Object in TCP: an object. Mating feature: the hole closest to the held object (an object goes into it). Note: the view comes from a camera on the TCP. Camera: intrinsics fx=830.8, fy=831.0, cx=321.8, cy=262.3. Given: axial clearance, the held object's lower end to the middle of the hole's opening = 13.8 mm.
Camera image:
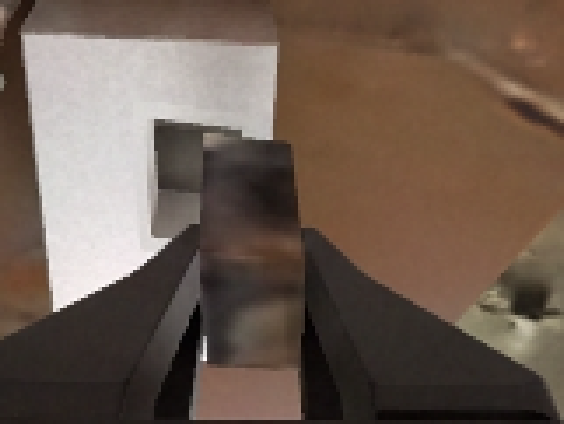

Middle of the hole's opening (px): (196, 185)
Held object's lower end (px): (247, 196)
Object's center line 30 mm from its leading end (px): (253, 274)
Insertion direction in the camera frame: [-0.11, -0.56, 0.82]
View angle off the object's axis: 28°
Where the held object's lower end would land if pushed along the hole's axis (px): (245, 166)
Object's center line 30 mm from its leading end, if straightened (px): (252, 279)

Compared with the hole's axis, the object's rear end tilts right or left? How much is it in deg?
0°

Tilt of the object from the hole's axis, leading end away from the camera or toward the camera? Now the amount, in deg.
Away, 2°

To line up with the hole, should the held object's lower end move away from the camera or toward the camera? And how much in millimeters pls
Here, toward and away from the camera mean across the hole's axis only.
Away, 5.0 mm
